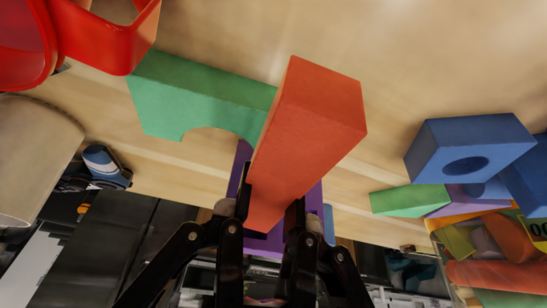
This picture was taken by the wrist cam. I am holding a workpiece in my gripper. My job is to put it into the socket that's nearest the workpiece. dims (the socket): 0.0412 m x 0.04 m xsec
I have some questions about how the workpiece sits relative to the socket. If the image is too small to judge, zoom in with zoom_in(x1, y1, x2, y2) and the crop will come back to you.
zoom_in(190, 140, 340, 290)
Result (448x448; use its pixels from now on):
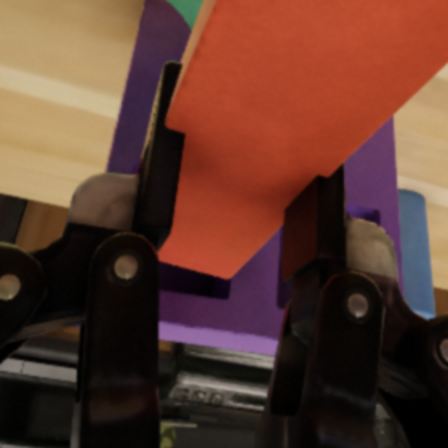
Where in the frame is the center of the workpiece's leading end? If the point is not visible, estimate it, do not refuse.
[188, 209]
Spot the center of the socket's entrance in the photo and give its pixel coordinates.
[180, 228]
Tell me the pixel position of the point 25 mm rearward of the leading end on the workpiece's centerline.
[206, 181]
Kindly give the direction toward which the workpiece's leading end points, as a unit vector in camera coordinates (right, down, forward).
[-0.29, 0.55, 0.79]
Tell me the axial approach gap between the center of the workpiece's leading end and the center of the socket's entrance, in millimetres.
12
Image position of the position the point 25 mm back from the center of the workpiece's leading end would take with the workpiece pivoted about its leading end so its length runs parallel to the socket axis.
[206, 183]
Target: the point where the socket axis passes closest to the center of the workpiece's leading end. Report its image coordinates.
[187, 218]
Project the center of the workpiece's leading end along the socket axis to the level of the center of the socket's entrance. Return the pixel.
[181, 219]
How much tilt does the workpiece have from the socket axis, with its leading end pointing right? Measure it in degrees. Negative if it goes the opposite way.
1
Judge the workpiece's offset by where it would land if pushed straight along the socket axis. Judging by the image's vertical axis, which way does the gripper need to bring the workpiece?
Down
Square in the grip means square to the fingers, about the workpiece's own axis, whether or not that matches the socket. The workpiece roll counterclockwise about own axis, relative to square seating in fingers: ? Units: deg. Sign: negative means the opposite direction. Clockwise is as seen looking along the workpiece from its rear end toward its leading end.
-6
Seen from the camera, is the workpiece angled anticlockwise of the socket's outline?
No
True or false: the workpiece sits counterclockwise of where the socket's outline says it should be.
False.
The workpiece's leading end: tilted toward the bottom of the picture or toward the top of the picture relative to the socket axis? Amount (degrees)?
1° down
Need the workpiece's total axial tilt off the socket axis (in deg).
1
